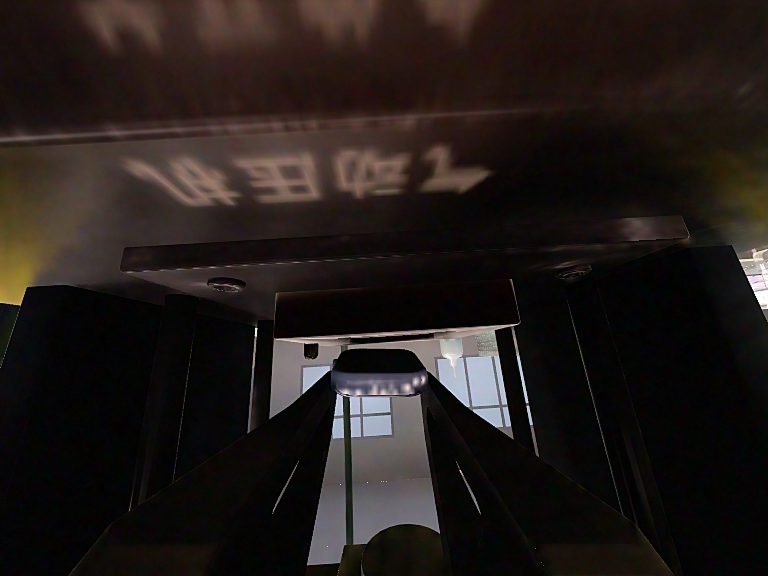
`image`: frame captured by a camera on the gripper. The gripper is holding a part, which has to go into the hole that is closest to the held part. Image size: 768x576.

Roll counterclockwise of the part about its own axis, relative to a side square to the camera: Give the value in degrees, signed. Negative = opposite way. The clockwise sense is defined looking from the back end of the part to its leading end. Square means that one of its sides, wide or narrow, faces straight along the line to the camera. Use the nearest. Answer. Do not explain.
-1.7
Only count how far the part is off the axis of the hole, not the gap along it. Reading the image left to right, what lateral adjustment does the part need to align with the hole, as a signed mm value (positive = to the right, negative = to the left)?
+7.6 mm
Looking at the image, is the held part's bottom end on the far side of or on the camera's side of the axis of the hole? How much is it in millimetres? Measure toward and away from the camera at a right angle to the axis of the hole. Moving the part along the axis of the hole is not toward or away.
Can't tell exactly from this view: somewhere between 15.0 mm to the camera's side and 13.0 mm to the far side. I'd look again from closer, or from another side.
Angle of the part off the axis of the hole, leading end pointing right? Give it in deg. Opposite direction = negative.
+4.4
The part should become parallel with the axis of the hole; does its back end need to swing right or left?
Right
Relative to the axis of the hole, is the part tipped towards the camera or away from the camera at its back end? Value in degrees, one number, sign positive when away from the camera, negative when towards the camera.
+13.3
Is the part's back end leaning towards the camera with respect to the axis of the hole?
No
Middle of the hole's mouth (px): (394, 338)
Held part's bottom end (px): (378, 358)
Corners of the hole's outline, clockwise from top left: (330, 338), (461, 330), (434, 339), (350, 344)
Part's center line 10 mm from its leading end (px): (378, 380)
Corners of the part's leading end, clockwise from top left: (342, 347), (412, 348), (431, 373), (327, 373)
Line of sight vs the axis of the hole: 86.6°
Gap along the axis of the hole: 8.2 mm
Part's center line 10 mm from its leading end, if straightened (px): (379, 381)
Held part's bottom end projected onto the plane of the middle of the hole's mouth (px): (377, 339)
